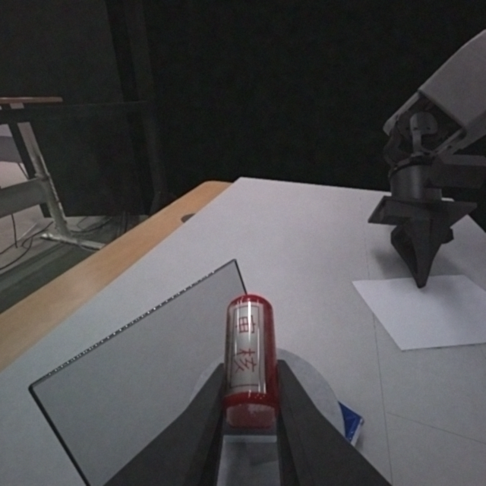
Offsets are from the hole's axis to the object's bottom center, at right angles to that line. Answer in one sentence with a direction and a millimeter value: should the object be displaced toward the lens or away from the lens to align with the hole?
It should be displaced 1 mm toward the lens.

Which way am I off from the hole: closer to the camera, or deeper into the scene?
Deeper into the scene.

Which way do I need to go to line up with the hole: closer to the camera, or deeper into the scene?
Closer to the camera.

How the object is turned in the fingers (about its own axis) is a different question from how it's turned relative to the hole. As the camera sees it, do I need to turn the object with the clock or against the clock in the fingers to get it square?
with

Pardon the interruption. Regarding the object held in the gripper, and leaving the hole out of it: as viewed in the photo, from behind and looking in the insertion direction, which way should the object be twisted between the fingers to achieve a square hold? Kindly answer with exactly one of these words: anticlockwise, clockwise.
clockwise

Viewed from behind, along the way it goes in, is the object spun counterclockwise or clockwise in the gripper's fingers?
counterclockwise

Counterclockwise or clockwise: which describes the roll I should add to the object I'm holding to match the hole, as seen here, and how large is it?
Counterclockwise, 11°.

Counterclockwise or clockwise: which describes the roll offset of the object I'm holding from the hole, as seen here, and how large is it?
Clockwise, 11°.

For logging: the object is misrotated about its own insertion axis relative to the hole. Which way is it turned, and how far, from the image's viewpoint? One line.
clockwise 11 degrees

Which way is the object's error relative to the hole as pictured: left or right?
Left

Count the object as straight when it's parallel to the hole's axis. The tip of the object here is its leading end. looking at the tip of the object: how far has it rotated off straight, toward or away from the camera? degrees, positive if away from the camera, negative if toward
+17°
